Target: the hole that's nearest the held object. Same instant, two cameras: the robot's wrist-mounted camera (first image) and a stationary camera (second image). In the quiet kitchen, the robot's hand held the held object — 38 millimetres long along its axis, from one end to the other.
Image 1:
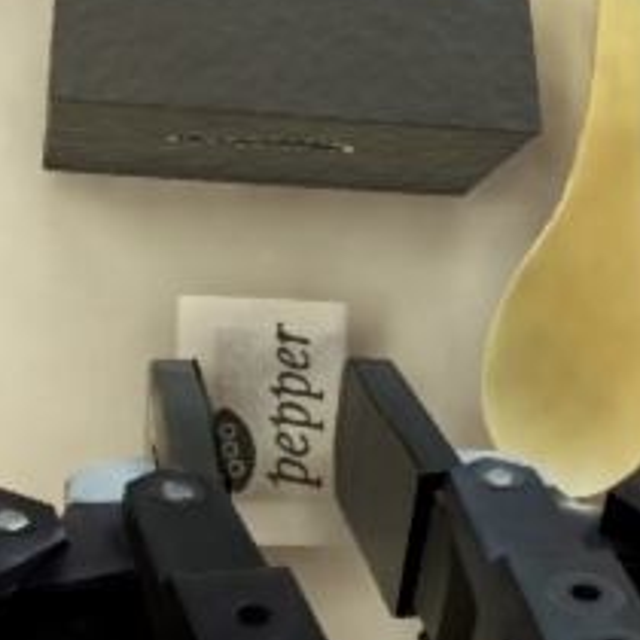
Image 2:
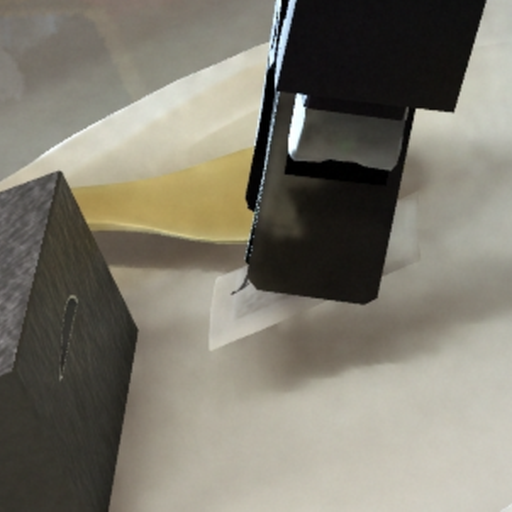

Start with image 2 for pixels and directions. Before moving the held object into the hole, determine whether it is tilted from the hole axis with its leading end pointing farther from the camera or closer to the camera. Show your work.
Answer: Leading end at (212, 311)
30 mm back along its center line: (374, 240)
If it were straight, that would be at (380, 250)
The difference has a component of 0.9 px closer to the camera
At about 1.03 px/mm, that's 0.9 / 1.03 = 0.9 mm
Its rear end leans asin(0.9 / 30) = 2° that way, so its leading end points farther from the camera
=> farther

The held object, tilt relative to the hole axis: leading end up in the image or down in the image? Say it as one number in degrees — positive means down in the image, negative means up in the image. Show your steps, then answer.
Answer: Leading end at (212, 311)
30 mm back along its center line: (374, 240)
If it were straight, that would be at (380, 250)
The difference has a component of 12.1 px up in the image
At about 6.1 px/mm, that's 12.1 / 6.1 = 2.0 mm
Its rear end leans asin(2.0 / 30) = 4° that way, so its leading end points down in the image
=> 4

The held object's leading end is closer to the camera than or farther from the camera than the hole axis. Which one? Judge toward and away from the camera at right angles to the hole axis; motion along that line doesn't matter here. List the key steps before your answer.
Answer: Image 2: leading end at (212, 311), hole at (65, 332)
Image 1: leading end at (264, 299), hole at (263, 141)
Let g be the gap along the axis, d the offset away from image 2's camera, and s the offset downward in image 2
s ≈ 5.0 mm
In image 2 it looks 23.8 mm out along the axis: 0.97 g + 0.26 d = 23.8
In image 1 it looks 0.4 mm across the axis (right is positive): 0.82 d - 0.57 s = 0.4
Solving: g = 23.5 mm, d = 4.0 mm
=> farther
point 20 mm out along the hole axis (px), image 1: (262, 267)
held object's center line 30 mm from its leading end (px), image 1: (261, 492)
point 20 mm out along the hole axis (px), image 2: (176, 292)
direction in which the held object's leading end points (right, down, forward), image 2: [-0.90, 0.39, 0.19]
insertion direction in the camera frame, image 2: [-0.93, 0.33, 0.16]
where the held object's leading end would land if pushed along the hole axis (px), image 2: (81, 358)
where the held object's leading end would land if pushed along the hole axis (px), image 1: (265, 154)
